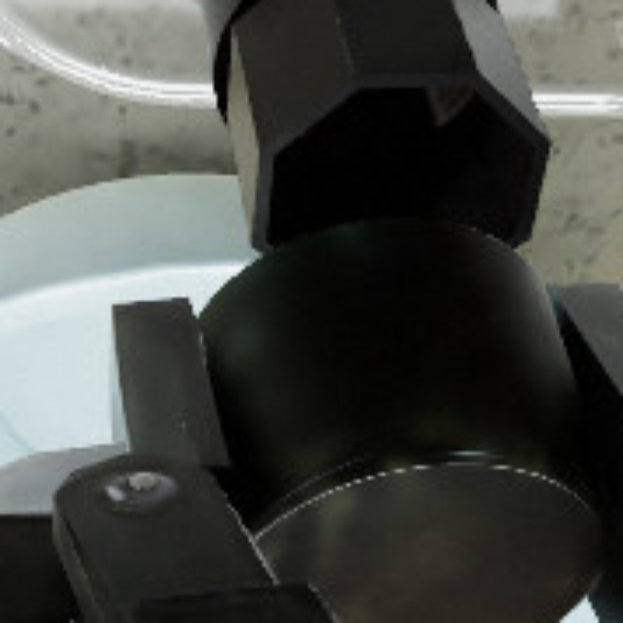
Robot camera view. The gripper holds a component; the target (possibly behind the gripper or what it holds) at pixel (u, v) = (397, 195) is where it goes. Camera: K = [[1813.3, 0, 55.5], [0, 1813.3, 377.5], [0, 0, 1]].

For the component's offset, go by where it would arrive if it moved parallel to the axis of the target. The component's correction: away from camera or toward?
Toward the camera.
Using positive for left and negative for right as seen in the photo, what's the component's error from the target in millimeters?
+7 mm
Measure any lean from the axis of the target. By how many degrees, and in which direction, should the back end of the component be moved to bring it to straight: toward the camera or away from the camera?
5.8°, toward the camera
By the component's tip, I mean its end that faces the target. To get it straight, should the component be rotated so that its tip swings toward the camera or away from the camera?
Away from the camera
